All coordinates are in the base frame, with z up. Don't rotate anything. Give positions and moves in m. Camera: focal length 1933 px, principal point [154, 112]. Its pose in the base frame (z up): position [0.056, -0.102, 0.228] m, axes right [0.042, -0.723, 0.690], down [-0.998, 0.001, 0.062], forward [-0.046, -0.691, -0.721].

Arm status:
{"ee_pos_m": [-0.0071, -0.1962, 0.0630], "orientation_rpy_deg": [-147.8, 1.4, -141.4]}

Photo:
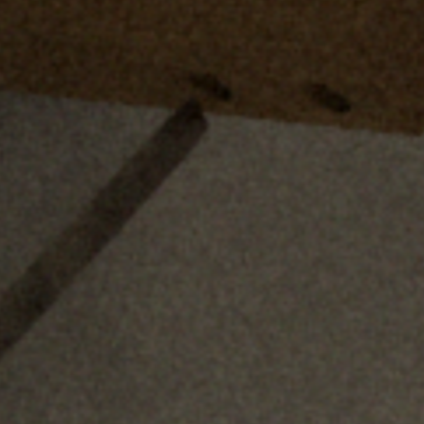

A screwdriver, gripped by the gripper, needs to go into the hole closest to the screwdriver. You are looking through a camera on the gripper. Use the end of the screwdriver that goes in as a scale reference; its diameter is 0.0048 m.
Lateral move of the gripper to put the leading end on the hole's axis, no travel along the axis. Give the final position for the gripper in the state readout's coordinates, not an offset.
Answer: [-0.0069, -0.1959, 0.0628]
